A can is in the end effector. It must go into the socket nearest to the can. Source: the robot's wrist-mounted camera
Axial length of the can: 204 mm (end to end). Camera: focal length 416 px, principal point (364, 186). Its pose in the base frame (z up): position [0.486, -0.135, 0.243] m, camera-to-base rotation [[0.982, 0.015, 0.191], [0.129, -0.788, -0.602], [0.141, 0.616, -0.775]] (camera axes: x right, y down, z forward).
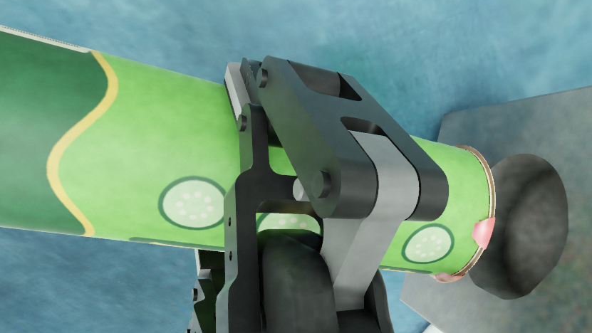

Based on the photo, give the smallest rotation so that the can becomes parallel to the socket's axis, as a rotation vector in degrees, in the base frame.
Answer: [-1, -4, 0]
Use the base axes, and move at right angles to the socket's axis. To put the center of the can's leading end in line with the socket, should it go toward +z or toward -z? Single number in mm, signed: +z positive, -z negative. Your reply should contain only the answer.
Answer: 14.5
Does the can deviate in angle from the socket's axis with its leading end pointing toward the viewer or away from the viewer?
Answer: away
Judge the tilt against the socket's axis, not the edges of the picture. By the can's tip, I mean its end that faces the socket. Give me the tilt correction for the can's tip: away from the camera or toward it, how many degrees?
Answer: Toward the camera, 3°
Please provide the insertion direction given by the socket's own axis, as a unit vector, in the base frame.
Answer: [0.96, -0.27, 0.00]
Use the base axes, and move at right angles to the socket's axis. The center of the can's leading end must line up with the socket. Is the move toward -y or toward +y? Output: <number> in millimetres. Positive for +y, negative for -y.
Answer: 11.4
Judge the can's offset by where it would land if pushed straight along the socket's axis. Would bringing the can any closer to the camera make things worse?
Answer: No
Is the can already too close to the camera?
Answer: No
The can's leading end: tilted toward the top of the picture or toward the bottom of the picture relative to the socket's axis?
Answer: up
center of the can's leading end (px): (447, 213)
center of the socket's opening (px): (507, 225)
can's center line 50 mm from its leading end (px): (358, 197)
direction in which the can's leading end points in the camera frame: [0.90, 0.18, 0.40]
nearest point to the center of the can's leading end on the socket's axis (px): (469, 216)
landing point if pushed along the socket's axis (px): (483, 222)
